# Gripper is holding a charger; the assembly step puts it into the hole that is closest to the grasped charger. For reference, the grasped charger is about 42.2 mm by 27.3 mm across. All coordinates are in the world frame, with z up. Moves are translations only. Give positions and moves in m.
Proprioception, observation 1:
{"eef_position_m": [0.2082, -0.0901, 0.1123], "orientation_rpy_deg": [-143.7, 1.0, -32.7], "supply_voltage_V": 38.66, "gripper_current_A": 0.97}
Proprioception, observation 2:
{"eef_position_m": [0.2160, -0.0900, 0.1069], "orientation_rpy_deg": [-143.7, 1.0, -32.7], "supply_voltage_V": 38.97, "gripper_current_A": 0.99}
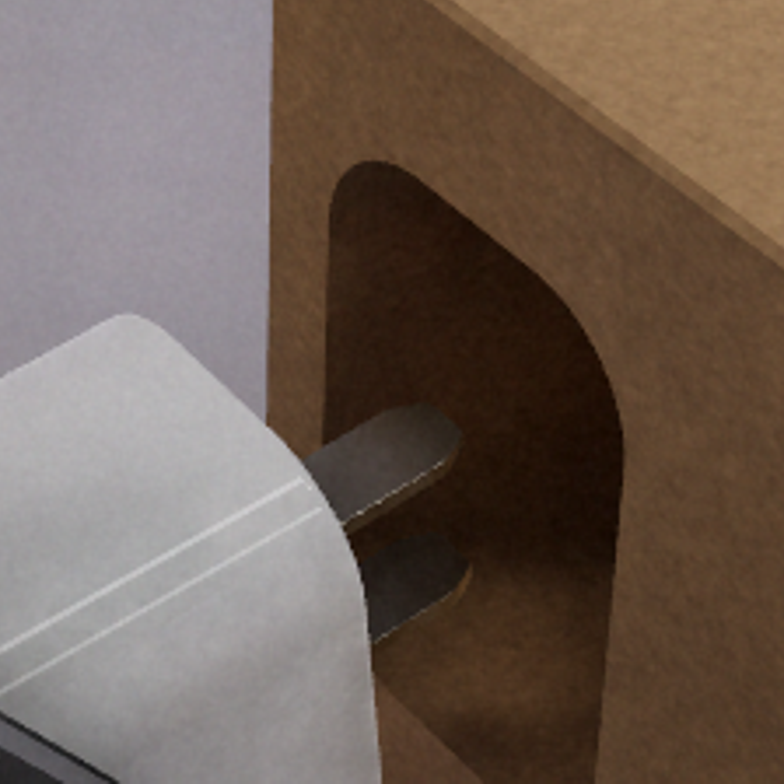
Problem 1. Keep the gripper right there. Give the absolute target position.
[0.2160, -0.0900, 0.1069]
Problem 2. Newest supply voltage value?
38.97 V
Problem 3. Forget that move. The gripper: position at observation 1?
[0.2082, -0.0901, 0.1123]
